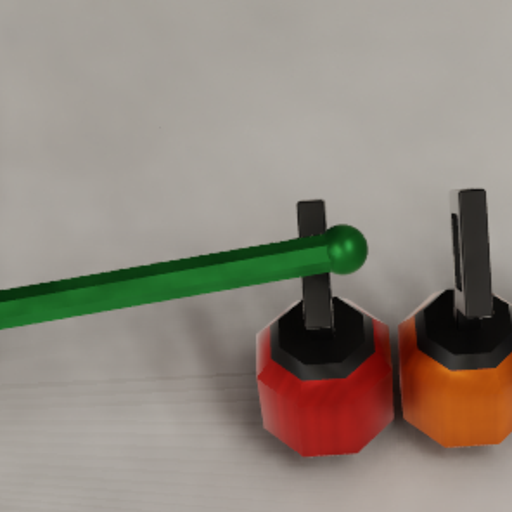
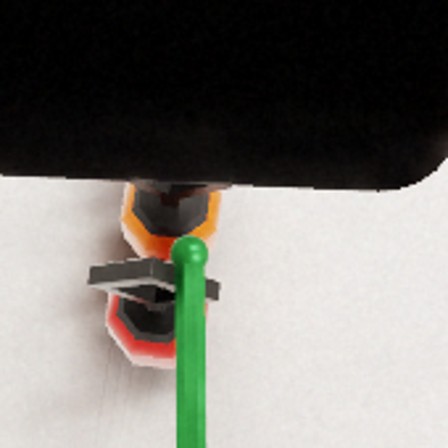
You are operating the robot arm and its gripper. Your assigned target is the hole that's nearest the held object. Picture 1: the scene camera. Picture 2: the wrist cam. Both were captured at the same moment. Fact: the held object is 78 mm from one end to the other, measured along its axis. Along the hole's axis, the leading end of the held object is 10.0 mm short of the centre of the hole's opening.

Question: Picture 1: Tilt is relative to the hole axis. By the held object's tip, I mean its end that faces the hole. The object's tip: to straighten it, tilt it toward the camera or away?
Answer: Toward, by 4.8°.

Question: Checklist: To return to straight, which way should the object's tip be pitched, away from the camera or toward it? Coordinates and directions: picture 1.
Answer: The tip should be pitched 4.8° toward the camera.

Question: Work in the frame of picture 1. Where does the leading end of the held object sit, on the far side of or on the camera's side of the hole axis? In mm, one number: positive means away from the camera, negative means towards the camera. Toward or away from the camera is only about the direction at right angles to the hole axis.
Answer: -8

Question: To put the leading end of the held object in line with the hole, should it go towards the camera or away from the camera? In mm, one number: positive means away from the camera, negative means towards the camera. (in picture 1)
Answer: 8

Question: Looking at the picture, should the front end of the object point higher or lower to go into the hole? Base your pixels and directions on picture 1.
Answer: lower

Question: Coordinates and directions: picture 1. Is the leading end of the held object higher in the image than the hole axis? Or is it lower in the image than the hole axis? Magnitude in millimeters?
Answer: higher, 1 mm

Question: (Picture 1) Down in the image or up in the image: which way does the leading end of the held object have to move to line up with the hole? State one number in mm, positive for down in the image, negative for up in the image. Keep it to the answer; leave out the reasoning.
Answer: 1
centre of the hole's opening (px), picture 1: [457, 252]
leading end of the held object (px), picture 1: [367, 245]
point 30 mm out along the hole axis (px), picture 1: [187, 270]
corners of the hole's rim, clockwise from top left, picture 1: [451, 213], [458, 214], [462, 292], [456, 287]
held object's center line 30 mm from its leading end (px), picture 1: [85, 294]
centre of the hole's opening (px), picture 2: [168, 180]
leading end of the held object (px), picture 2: [189, 235]
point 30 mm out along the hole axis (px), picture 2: [140, 381]
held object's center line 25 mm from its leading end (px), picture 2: [191, 416]
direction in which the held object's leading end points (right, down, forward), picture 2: [-0.01, -0.95, 0.32]
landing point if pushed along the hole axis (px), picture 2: [198, 168]
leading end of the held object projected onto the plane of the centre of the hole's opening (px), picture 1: [462, 238]

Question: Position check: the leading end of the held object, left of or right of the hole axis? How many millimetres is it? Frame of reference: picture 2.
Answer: right, 4 mm

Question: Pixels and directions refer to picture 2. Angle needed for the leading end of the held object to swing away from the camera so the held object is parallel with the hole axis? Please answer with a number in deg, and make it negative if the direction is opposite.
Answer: 0.1

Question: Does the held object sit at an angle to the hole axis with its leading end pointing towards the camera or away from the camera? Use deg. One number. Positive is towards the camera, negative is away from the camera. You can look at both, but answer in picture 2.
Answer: 0.1
